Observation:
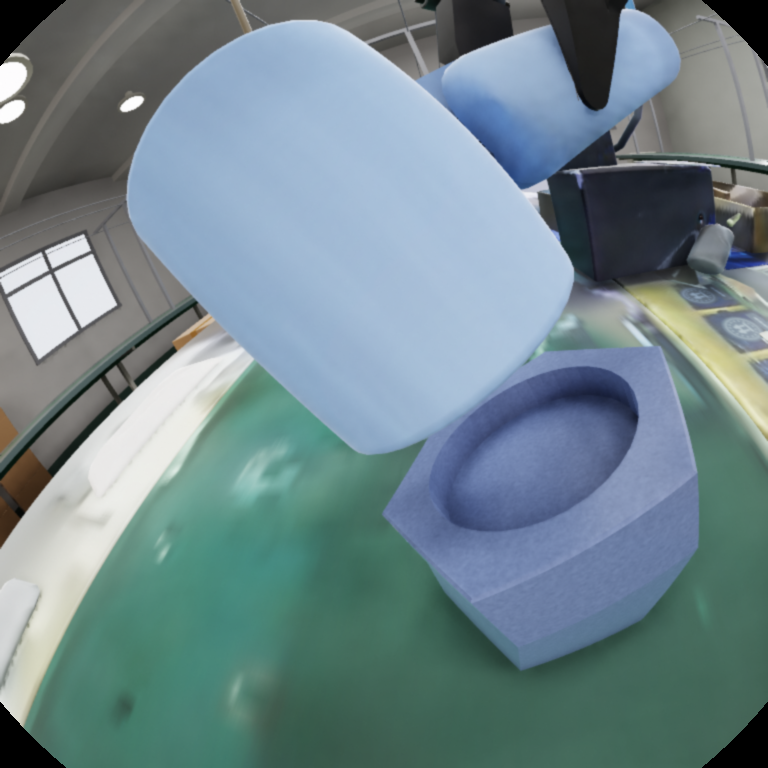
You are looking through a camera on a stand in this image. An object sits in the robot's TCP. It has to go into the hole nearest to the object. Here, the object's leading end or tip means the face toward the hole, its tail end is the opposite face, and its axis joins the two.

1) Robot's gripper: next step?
Swing the object's tail end 8° to the right, pivoting on its leading end. Shift the object 4 mm to the right and 11 mm away from the viewer. Then slide it straight in.
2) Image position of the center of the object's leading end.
(455, 347)
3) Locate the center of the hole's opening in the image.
(526, 435)
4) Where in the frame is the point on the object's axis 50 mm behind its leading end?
(269, 156)
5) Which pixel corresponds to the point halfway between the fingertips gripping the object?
(536, 131)
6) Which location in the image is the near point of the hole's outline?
(568, 509)
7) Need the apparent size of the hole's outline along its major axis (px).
230 px
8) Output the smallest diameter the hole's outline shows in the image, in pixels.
134 px
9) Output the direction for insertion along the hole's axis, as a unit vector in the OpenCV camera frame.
[0.57, 0.79, 0.24]
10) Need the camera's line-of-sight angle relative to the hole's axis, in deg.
56°
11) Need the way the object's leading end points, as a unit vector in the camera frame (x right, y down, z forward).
[0.68, 0.70, 0.21]
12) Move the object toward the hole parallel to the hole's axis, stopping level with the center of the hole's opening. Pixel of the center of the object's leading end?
(525, 466)
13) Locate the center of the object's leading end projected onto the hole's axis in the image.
(463, 325)
